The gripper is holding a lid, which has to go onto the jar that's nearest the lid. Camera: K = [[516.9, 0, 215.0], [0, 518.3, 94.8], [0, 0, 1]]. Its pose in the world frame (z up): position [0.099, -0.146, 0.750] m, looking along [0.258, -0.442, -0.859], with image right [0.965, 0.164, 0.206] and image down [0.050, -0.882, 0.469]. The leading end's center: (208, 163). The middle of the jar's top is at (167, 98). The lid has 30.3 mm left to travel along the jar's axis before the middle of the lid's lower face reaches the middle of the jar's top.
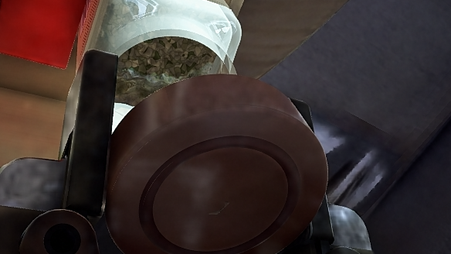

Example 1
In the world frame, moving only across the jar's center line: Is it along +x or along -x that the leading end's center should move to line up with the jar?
-x
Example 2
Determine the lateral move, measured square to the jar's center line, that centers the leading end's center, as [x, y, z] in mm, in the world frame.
[-4.7, -0.9, 0.0]
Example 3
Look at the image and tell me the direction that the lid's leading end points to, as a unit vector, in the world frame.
[-0.03, 0.06, -1.00]
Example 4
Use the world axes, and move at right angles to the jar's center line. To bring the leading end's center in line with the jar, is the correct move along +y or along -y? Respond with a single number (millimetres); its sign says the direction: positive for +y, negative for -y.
-0.9
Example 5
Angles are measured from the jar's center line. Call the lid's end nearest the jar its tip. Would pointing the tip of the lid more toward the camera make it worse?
Yes
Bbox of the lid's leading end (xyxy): [102, 73, 305, 236]
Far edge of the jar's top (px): (185, 155)
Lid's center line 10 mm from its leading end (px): (219, 194)
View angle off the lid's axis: 41°
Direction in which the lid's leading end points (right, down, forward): [-0.23, -0.52, 0.82]
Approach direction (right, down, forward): [-0.21, -0.47, 0.86]
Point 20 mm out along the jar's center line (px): (179, 139)
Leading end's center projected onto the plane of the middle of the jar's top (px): (185, 96)
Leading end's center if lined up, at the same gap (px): (186, 166)
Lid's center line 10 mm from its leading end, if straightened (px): (217, 192)
